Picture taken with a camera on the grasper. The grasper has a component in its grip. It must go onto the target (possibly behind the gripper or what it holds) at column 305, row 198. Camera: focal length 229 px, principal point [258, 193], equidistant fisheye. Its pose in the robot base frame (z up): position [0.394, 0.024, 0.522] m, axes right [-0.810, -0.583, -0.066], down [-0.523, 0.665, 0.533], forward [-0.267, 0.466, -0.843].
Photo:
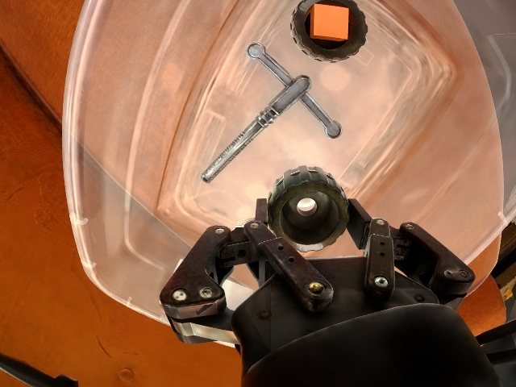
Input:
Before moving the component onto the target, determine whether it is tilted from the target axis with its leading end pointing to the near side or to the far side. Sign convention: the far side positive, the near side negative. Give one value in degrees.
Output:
11
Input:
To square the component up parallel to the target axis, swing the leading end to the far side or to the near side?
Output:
Near side
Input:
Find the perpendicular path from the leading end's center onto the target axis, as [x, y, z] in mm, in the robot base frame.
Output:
[-7.7, 6.0, 0.0]
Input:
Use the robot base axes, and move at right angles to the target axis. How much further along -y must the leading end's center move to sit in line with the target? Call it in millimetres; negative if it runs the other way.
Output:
-6.0
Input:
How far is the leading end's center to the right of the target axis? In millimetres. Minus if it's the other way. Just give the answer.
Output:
-0.1
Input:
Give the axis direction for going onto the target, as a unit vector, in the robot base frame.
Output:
[0.00, 0.00, -1.00]
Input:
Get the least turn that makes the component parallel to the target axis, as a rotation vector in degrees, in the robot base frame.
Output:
[-7, -8, 0]
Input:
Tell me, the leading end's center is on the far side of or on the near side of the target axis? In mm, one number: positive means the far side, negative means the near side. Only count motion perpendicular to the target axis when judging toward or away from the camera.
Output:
-9.7
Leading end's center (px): [305, 202]
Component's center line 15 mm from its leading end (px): [307, 210]
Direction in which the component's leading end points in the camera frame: [0.10, -0.37, 0.93]
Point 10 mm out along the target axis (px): [306, 204]
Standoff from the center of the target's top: 19.4 mm
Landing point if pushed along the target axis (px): [303, 189]
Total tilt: 11 degrees
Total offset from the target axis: 9.7 mm
